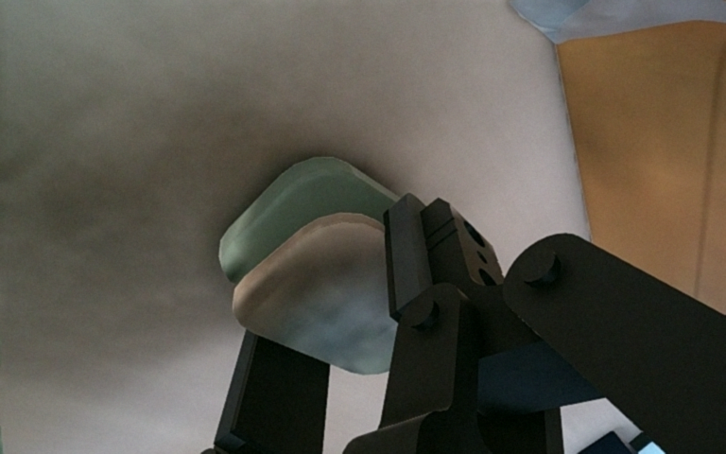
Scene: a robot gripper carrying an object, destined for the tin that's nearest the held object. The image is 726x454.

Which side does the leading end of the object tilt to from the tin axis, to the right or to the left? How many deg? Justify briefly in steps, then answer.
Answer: Leading end at (359,298)
10 mm back along its center line: (367,333)
If it were straight, that would be at (374,332)
The difference has a component of 7.0 px to the left
At about 4.56 px/mm, that's 7.0 / 4.56 = 1.5 mm
Its rear end leans asin(1.5 / 10) = 9° that way, so its leading end points to the right
So: right, 9°
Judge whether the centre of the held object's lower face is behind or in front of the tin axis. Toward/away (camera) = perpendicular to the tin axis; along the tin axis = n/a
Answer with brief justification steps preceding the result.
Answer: Leading end at (359,298), tin at (340,257)
Gap along the axis ≈ 13.0 mm
Pushed straight on, it lands at (340,258)
Its miss has a component of 1.7 px away from the viewer
Scale that way ≈ 2.54 px/mm
Offset = 1.7 / 2.54 = 0.7 mm
So: behind
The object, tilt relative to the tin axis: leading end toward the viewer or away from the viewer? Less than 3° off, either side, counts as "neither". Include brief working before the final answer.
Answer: Leading end at (359,298)
10 mm back along its center line: (367,333)
If it were straight, that would be at (374,332)
The difference has a component of 2.0 px toward the viewer
At about 2.35 px/mm, that's 2.0 / 2.35 = 0.9 mm
Its rear end leans asin(0.9 / 10) = 5° that way, so its leading end points away from the viewer
So: away
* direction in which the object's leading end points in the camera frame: [-0.19, -0.67, 0.72]
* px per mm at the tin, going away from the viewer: 2.5
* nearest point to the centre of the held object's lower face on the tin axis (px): (359,296)
